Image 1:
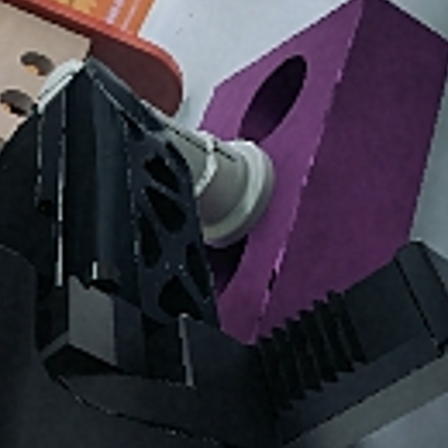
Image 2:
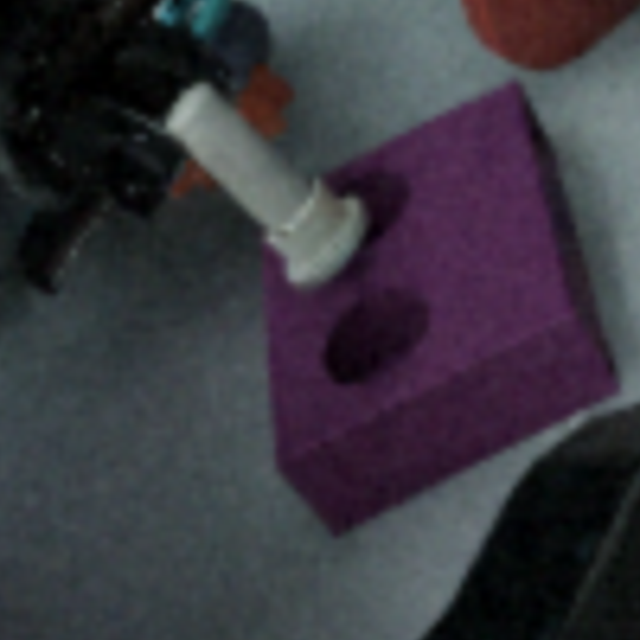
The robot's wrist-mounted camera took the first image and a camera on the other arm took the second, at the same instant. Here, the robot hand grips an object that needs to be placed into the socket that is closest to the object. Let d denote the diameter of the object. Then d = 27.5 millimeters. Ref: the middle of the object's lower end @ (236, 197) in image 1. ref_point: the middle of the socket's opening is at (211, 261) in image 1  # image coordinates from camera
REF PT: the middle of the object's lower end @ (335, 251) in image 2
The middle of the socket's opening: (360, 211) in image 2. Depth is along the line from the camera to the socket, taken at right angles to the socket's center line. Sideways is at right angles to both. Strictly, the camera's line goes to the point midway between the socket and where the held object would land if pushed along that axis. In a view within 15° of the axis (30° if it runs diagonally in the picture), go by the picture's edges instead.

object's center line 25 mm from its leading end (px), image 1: (164, 153)
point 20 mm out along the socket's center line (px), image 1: (145, 222)
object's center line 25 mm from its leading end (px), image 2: (271, 189)
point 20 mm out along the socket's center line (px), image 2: (327, 157)
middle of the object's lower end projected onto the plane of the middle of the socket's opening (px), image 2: (340, 259)
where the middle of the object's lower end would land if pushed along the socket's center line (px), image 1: (245, 203)

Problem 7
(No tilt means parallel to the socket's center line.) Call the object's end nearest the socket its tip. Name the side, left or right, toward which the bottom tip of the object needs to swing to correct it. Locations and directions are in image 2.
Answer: left

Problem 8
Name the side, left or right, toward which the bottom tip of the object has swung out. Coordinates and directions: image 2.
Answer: right

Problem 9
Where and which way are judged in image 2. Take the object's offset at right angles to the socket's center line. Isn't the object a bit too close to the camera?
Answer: Yes
